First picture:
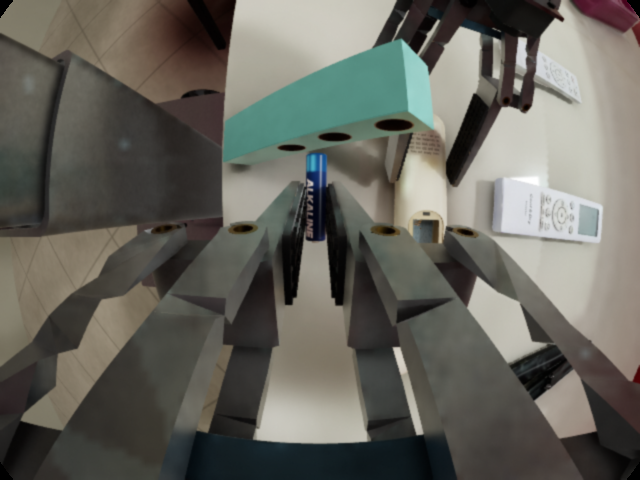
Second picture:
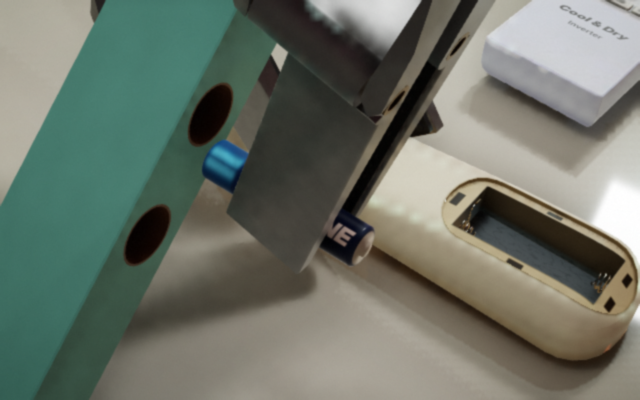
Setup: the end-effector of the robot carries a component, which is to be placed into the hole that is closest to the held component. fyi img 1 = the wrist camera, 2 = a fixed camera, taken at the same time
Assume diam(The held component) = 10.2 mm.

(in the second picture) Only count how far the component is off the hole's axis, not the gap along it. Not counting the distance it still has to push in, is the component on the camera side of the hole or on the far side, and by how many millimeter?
On the camera side, 3.7 mm.

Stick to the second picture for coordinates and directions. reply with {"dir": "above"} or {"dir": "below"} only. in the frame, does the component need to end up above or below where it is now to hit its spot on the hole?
{"dir": "above"}
